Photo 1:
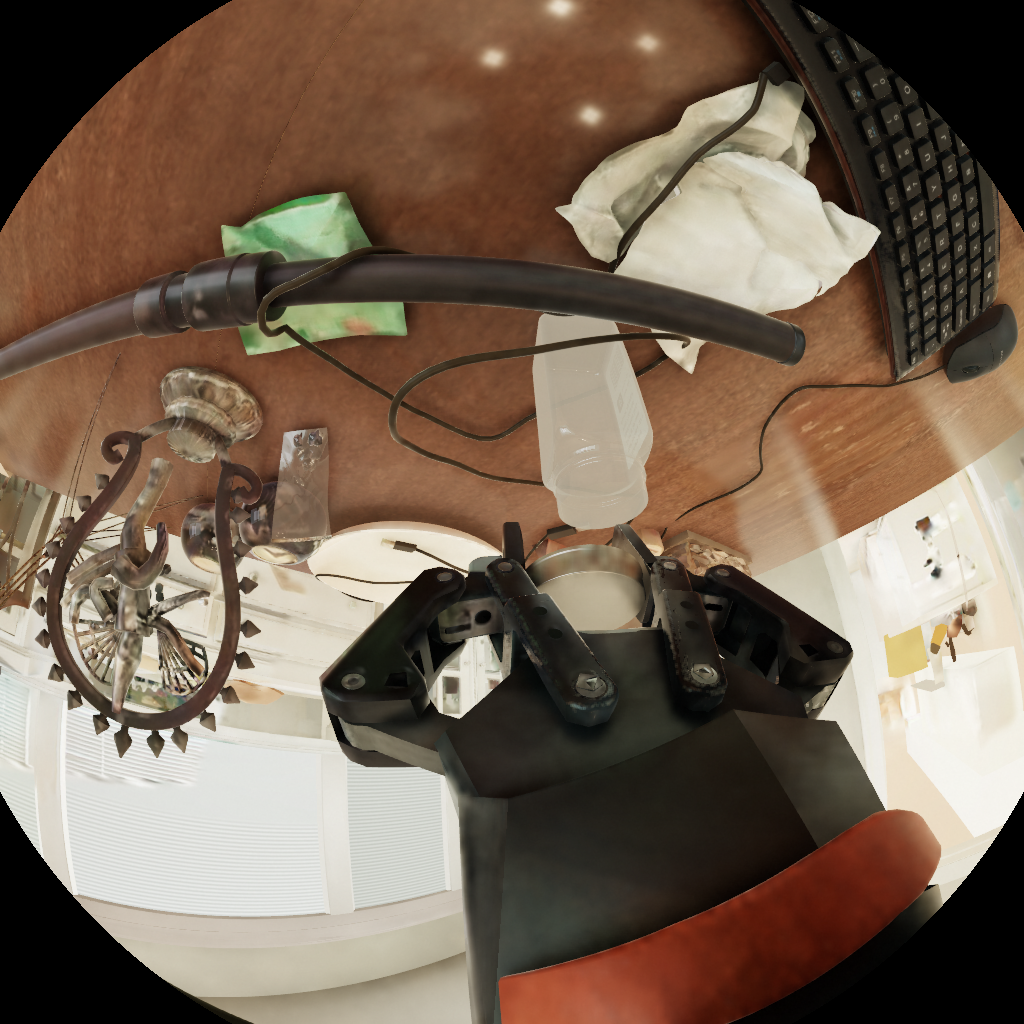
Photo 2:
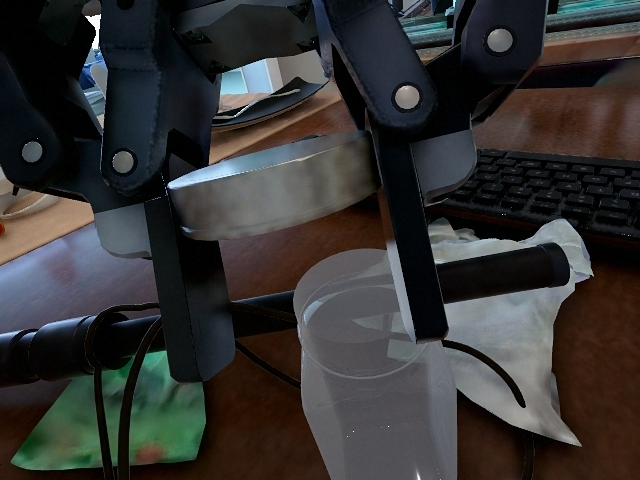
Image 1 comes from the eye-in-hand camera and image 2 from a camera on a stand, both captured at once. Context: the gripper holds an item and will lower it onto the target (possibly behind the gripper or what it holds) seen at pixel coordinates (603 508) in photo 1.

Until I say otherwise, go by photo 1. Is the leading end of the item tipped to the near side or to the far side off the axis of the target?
Far side
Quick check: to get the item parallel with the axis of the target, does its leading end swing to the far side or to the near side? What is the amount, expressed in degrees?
15 degrees to the near side
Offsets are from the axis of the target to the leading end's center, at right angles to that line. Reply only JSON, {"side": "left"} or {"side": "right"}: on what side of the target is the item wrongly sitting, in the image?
{"side": "left"}
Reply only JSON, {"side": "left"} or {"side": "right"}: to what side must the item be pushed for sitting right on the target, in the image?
{"side": "right"}
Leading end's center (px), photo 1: [580, 584]
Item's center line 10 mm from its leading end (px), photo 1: [583, 607]
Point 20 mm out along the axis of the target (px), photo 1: [612, 554]
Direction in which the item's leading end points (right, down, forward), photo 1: [-0.01, -0.70, 0.71]
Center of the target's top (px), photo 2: [358, 289]
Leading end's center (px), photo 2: [284, 201]
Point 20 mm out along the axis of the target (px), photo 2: [348, 227]
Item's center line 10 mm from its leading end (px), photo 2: [272, 157]
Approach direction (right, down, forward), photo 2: [0.18, 0.81, 0.56]
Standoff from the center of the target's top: 30.6 mm
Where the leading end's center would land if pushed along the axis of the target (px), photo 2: [310, 299]
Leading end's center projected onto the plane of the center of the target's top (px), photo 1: [570, 510]
